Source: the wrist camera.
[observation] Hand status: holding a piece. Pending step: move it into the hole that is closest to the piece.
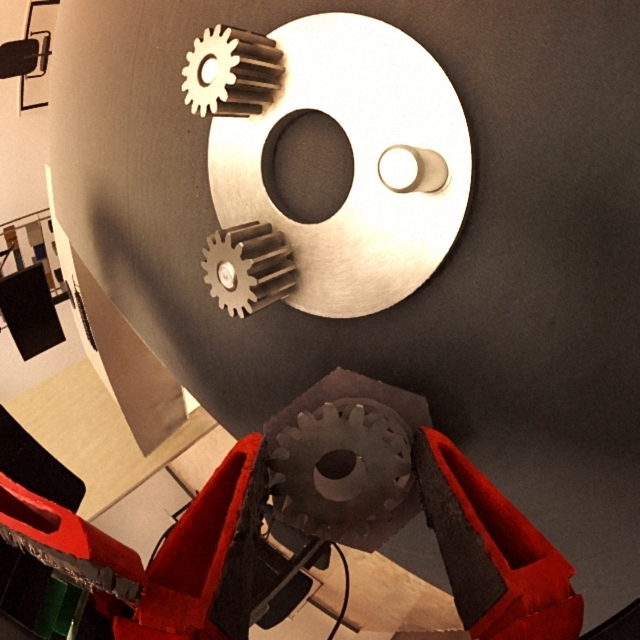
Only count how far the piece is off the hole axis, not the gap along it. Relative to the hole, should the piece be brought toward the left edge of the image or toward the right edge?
It should be brought toward the right edge.
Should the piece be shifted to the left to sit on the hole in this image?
No
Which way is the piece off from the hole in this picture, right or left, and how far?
Left, 8 mm
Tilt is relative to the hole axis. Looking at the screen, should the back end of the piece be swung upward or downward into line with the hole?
upward
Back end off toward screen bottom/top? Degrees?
Toward screen bottom, 13°
